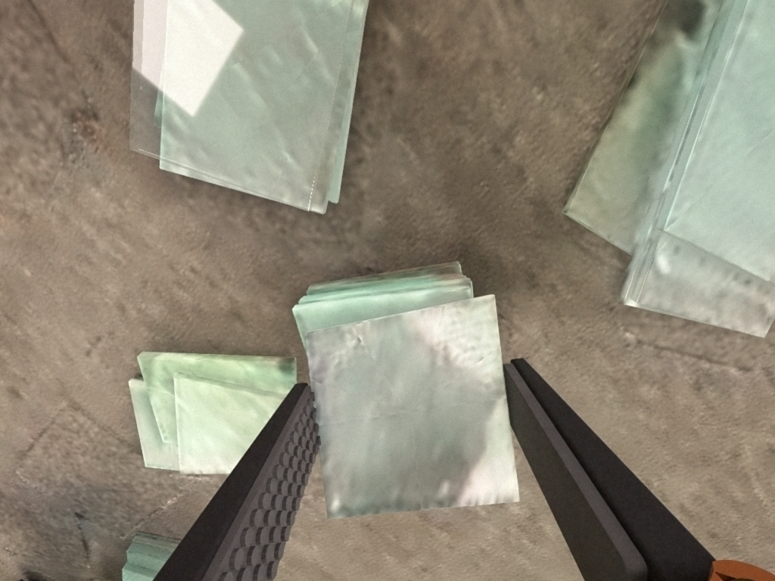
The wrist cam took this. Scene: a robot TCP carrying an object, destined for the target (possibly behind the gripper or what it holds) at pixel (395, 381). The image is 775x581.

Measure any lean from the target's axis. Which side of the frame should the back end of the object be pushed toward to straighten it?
Right
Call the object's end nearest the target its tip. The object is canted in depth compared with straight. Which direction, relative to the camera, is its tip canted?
Away from the camera
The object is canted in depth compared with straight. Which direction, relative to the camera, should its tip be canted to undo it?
Toward the camera
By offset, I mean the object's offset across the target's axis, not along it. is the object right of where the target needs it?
yes
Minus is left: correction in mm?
-5 mm
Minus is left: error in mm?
5 mm
